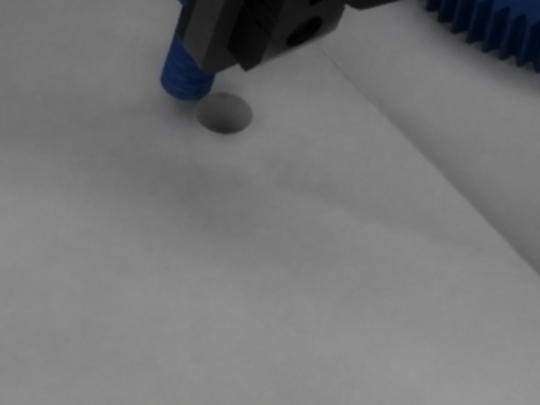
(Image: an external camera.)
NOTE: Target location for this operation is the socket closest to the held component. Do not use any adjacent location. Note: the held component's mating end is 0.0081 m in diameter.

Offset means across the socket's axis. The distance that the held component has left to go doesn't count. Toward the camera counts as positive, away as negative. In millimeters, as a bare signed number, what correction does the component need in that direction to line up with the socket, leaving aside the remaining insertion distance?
1.6
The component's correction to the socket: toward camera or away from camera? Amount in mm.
Toward camera, 1.6 mm.
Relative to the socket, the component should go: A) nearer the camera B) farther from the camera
A
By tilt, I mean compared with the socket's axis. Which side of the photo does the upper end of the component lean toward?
The right.
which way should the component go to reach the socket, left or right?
right
